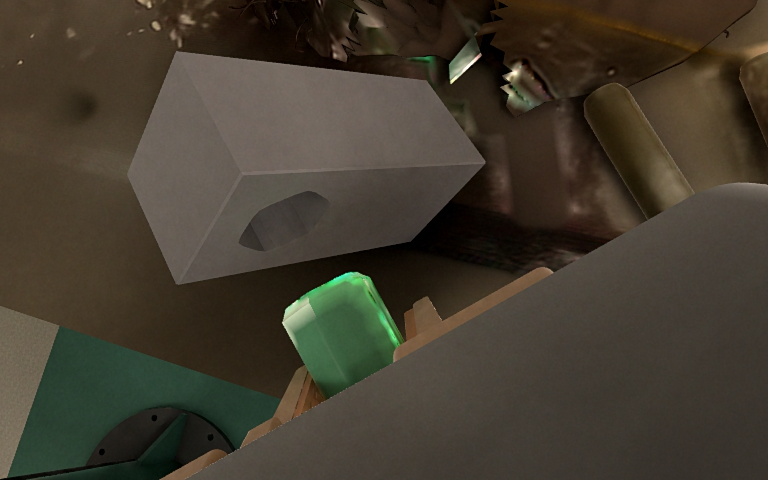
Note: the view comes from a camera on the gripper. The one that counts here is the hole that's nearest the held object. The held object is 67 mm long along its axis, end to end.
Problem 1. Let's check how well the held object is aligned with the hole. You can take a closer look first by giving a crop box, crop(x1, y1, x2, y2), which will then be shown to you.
crop(190, 130, 480, 420)
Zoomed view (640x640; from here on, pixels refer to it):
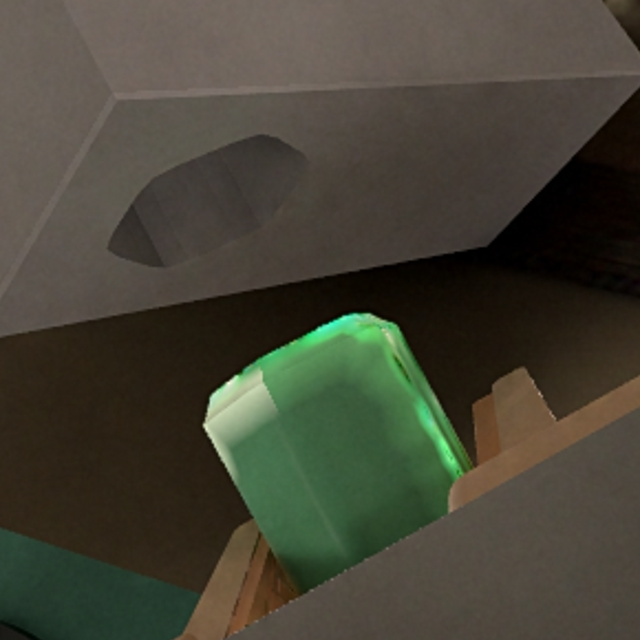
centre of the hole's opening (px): [211, 204]
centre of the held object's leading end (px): [288, 347]
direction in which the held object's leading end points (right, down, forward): [-0.48, -0.86, 0.15]
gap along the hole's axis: 1.84 cm
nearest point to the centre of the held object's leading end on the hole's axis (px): [283, 336]
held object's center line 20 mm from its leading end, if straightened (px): [373, 500]
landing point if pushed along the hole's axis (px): [218, 218]
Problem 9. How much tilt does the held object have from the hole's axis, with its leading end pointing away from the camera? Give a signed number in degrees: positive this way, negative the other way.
-11
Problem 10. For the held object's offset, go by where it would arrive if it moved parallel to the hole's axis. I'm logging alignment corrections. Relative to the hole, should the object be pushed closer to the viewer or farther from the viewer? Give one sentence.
It should be pushed closer to the viewer.
